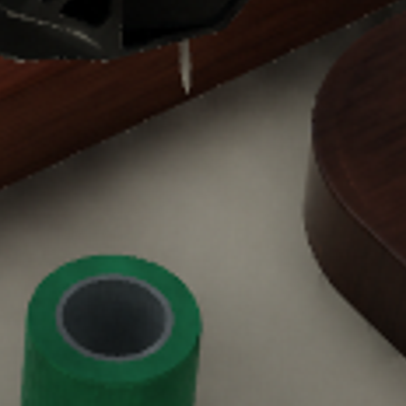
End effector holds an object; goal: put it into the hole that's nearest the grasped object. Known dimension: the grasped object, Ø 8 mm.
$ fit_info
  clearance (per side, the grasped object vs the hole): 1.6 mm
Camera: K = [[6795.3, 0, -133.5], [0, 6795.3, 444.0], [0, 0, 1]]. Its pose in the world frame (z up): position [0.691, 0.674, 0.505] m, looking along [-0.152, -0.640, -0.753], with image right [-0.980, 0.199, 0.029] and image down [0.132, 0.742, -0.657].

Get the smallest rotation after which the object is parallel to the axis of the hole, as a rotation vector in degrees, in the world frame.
[-3, -6, 0]
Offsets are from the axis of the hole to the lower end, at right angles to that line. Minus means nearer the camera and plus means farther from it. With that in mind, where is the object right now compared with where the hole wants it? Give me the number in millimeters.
+6 mm
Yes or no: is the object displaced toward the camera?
No
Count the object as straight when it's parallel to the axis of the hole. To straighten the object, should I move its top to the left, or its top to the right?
Top to the right
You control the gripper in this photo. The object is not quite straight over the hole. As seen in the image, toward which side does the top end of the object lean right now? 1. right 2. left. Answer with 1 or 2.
2
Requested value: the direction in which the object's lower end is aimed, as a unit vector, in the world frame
[-0.10, 0.05, -0.99]
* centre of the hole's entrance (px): (114, 317)
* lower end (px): (187, 92)
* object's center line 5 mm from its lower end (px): (185, 58)
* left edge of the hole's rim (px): (62, 313)
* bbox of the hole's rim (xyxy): [62, 279, 166, 356]
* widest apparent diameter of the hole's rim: 104 px
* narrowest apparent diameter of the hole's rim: 77 px
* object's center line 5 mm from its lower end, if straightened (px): (190, 58)
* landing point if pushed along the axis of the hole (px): (169, 283)
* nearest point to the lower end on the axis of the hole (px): (130, 127)
